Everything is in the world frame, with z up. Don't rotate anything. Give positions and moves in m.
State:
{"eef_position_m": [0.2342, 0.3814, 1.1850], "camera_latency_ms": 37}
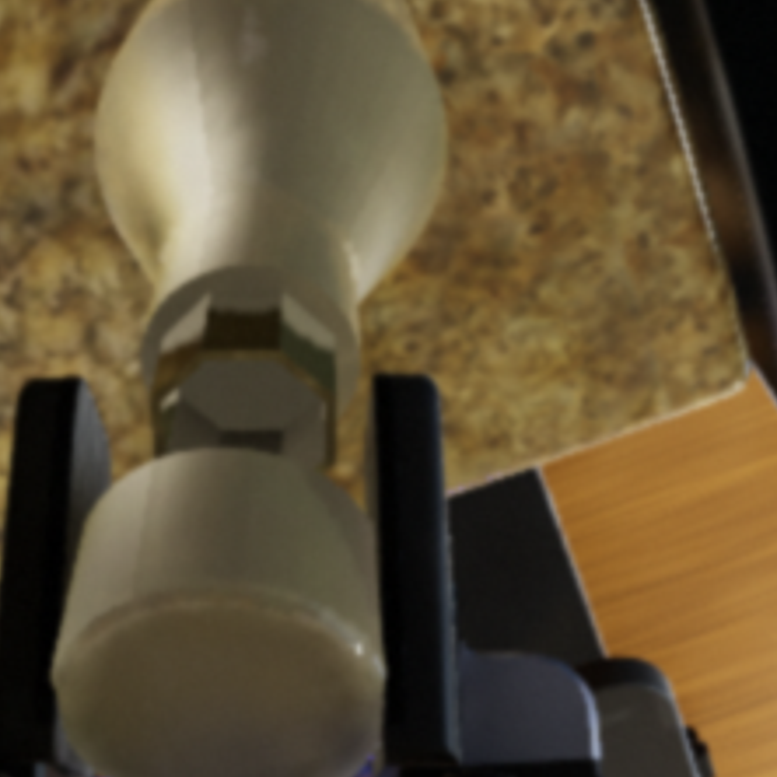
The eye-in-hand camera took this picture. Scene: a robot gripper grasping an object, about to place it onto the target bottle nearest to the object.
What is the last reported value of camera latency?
37 ms
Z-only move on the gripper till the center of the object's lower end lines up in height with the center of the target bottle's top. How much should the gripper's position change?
[0.0000, 0.0000, -0.0349]
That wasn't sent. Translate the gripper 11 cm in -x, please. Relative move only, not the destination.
[-0.1100, 0.0000, 0.0000]
